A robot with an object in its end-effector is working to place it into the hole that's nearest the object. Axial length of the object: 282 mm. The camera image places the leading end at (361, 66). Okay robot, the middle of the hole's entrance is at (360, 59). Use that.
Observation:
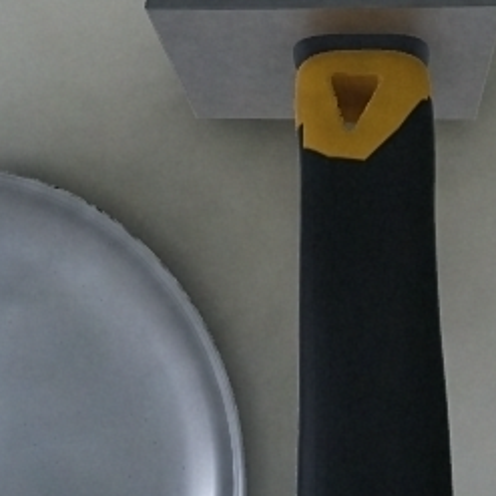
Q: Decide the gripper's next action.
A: Tilt the object's back end 5 degrees away from the camera, pivoting on its leading end. Then push it straight in.
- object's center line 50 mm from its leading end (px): (363, 246)
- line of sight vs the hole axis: 58 degrees
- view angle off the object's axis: 54 degrees
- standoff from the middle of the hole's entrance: 2.2 mm
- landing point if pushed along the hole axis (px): (361, 59)
